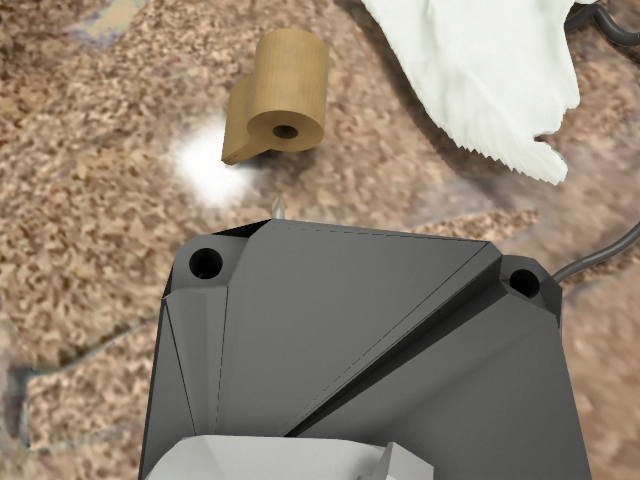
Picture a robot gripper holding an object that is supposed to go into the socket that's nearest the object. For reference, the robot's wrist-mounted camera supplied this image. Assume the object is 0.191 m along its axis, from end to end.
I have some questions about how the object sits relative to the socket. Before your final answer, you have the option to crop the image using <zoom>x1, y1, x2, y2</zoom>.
<zoom>220, 90, 380, 250</zoom>
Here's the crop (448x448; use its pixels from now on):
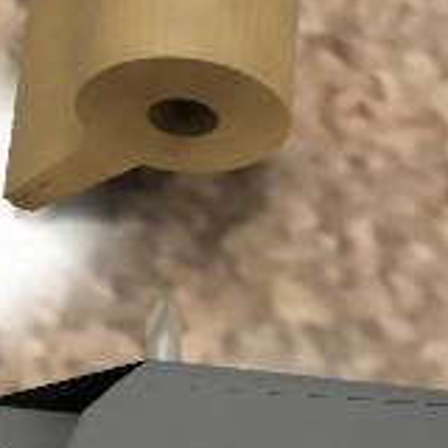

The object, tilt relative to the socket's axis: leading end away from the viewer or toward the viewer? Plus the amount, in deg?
away, 17°

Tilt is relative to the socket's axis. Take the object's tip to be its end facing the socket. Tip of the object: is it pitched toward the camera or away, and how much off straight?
Away, 17°

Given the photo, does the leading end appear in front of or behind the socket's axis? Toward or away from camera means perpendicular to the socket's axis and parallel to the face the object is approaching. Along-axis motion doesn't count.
behind

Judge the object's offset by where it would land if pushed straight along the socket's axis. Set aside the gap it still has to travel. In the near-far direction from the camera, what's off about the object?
It's too far from the camera.

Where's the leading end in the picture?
[164, 299]

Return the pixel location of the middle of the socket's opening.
[183, 118]

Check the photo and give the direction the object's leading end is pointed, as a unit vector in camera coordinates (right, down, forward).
[-0.03, -0.79, 0.61]

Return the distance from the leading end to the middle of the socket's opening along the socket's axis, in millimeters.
25.1 mm

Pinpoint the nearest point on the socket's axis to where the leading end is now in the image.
[168, 276]

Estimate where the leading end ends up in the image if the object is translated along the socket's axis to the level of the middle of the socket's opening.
[179, 144]
